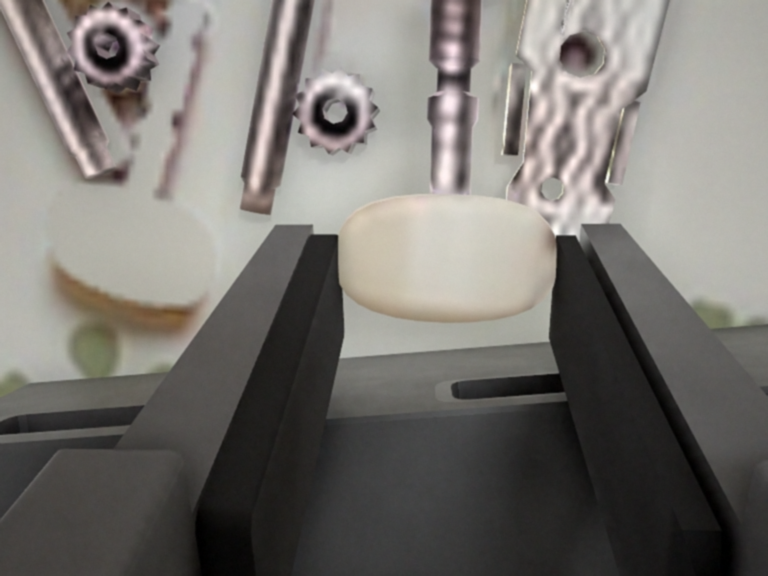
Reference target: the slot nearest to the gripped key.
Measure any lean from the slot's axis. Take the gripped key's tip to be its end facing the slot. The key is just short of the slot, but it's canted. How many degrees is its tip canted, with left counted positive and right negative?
+6°
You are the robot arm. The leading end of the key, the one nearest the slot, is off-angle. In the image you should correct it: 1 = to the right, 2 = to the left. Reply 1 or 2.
1
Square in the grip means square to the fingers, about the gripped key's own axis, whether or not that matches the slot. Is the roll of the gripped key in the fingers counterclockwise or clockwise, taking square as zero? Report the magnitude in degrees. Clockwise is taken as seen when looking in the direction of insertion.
counterclockwise, 2 degrees
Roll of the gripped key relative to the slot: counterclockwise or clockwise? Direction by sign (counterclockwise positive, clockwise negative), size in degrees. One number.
1
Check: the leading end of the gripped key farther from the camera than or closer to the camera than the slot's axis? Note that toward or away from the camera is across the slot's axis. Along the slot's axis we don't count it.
farther
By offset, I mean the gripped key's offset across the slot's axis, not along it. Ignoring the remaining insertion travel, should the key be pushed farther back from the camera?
No.
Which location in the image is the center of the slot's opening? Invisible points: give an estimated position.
[570, 381]
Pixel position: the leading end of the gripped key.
[443, 320]
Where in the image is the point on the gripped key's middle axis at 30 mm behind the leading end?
[451, 34]
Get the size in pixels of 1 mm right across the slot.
9.8
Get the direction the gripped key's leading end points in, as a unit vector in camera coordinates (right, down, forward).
[-0.02, 0.99, 0.12]
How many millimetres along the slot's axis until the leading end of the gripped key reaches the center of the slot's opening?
7.1 mm
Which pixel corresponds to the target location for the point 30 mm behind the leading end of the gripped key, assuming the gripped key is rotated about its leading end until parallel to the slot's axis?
[420, 36]
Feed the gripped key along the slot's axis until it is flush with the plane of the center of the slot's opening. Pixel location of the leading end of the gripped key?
[449, 384]
